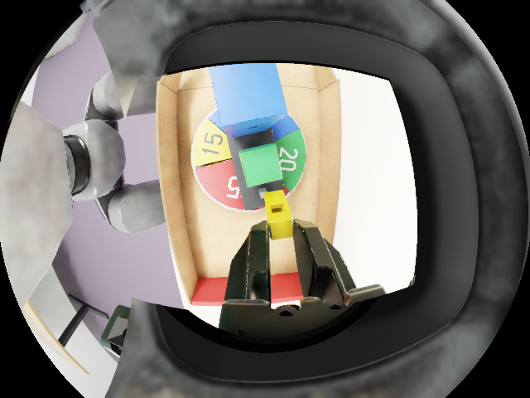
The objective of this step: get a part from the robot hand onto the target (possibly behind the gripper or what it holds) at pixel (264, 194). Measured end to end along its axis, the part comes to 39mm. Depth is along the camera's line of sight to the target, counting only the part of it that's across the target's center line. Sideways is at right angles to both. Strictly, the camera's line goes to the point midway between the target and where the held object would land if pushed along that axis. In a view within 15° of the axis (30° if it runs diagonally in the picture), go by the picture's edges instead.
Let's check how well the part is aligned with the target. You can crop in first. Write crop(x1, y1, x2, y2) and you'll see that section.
crop(230, 170, 330, 270)
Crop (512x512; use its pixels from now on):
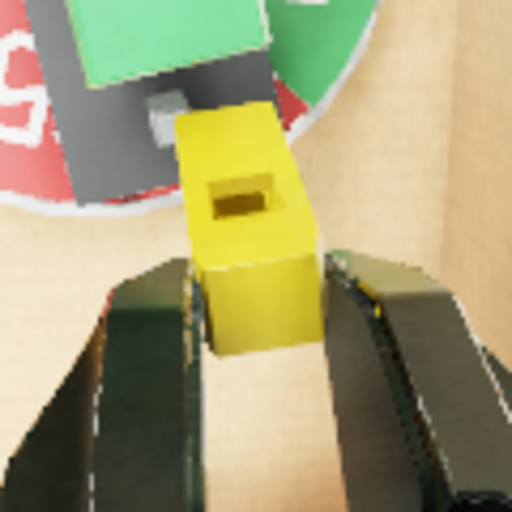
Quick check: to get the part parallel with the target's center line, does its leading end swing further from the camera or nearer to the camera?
Further
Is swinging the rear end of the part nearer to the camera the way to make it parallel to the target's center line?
Yes
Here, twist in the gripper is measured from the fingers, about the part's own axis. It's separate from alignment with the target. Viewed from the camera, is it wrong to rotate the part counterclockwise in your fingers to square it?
Yes
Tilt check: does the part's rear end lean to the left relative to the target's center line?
Yes
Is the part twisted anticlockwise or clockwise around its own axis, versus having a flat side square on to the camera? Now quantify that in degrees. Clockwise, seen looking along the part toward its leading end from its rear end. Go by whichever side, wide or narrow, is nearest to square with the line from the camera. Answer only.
5 degrees clockwise
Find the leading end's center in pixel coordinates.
(228, 151)
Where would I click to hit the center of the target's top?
(174, 127)
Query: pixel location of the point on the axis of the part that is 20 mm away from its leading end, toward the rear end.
(245, 221)
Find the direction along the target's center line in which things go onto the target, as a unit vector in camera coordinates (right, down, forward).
[-0.11, -0.27, 0.96]
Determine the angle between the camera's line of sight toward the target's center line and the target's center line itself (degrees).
16
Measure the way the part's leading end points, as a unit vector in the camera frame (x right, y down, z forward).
[-0.06, -0.43, 0.90]
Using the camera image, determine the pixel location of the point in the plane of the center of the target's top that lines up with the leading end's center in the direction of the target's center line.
(206, 114)
